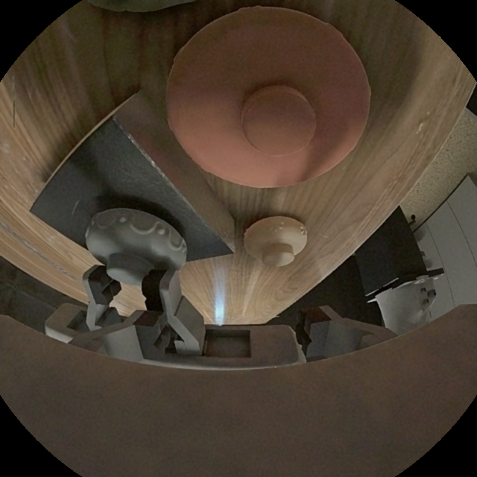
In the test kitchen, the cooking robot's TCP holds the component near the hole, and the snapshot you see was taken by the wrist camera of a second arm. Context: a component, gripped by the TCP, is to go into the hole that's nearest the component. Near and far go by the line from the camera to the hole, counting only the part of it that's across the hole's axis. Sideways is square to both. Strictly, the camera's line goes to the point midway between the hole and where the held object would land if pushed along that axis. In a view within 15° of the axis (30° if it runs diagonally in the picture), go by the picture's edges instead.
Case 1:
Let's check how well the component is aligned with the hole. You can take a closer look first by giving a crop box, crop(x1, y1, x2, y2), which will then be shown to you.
crop(0, 70, 250, 320)
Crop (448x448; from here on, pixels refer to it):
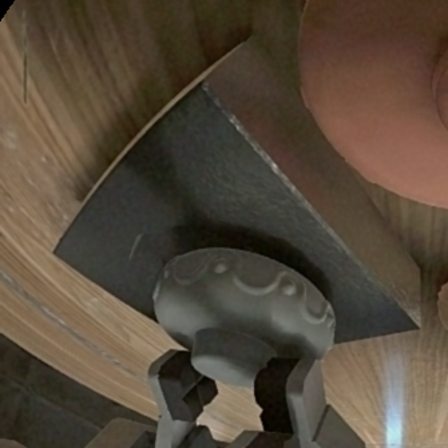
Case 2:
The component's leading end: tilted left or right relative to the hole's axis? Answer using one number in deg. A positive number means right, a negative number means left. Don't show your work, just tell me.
1
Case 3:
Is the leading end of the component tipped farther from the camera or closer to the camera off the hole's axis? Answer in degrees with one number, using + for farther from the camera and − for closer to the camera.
0
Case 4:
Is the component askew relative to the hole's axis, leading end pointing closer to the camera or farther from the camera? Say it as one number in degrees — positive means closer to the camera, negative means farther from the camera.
0
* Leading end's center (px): [248, 298]
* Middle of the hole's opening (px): [210, 289]
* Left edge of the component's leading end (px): [172, 271]
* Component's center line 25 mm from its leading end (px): [231, 369]
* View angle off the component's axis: 62°
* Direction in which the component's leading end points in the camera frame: [-0.01, -0.85, 0.52]
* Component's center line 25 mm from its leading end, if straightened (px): [231, 369]
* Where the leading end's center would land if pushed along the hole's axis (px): [250, 288]
